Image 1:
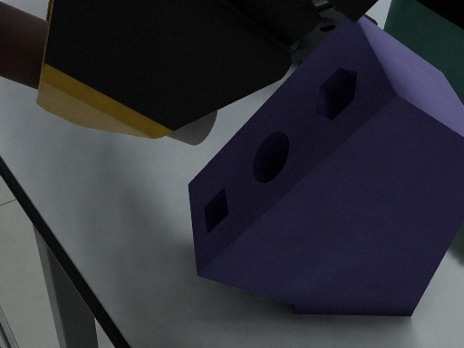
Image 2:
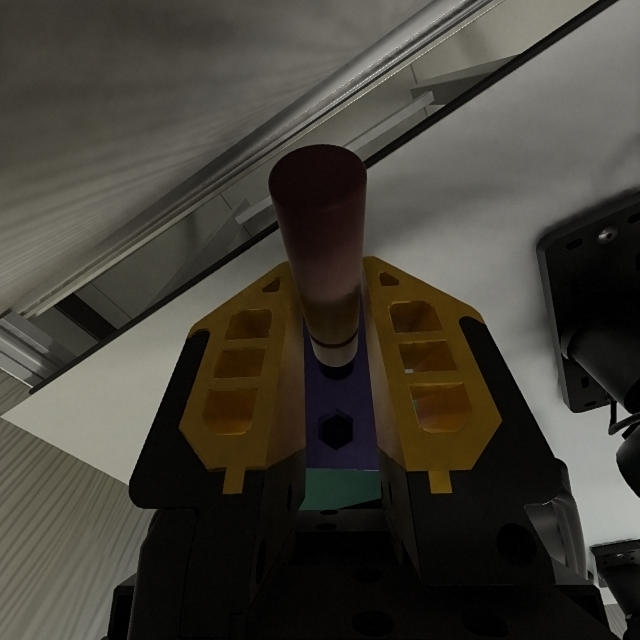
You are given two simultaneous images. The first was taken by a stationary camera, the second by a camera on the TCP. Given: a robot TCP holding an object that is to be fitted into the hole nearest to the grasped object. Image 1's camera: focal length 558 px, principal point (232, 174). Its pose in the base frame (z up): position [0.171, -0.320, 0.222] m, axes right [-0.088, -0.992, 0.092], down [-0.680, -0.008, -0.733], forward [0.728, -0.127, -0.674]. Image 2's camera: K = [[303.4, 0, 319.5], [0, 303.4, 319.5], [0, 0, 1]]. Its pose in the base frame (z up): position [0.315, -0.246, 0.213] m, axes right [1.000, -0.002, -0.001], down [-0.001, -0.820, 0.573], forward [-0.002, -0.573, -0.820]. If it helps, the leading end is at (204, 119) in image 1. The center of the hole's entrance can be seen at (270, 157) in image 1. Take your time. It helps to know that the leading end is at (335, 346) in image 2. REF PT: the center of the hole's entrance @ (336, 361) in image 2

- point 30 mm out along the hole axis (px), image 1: (204, 126)
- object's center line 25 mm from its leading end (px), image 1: (136, 92)
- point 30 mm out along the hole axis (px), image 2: (334, 343)
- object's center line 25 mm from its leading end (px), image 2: (332, 321)
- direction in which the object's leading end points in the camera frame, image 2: [0.09, 0.46, 0.88]
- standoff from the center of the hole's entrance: 31.6 mm
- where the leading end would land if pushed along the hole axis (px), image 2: (336, 365)
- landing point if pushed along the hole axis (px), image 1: (274, 152)
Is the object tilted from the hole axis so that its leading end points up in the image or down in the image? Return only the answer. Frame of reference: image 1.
up
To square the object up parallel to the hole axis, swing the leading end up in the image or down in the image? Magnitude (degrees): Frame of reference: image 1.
3.7° down
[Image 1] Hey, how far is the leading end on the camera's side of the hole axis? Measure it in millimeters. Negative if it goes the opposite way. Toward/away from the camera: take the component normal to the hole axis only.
0.9
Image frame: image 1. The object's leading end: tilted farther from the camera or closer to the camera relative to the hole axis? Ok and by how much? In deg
1.4° closer
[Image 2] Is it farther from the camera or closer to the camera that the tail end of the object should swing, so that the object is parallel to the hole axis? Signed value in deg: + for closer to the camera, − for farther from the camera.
3.9
